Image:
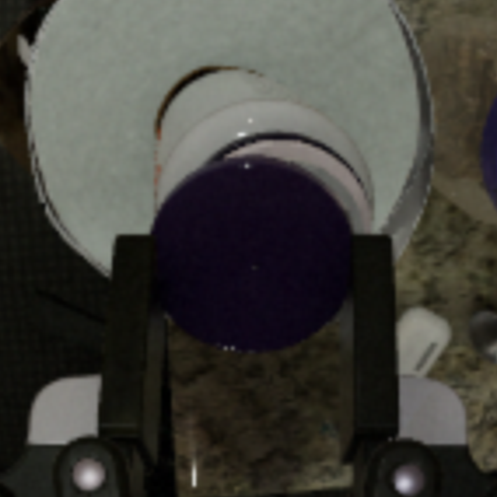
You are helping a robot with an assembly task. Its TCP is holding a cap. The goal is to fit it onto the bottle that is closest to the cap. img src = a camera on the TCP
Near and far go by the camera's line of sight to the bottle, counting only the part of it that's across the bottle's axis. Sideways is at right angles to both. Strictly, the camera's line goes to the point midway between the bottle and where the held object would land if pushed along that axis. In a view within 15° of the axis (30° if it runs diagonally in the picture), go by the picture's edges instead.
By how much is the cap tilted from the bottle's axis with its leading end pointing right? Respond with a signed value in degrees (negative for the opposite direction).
8
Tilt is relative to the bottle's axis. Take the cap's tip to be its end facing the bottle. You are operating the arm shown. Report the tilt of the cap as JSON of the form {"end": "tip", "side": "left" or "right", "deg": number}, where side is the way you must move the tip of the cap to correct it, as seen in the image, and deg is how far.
{"end": "tip", "side": "left", "deg": 8}
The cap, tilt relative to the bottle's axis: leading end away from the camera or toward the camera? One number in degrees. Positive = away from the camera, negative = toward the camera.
-1
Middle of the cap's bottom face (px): [251, 253]
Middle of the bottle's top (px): [283, 242]
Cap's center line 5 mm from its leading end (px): [251, 264]
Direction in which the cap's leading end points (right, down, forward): [-0.01, -0.46, 0.89]
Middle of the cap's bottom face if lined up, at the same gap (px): [287, 251]
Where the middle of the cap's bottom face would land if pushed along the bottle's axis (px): [248, 244]
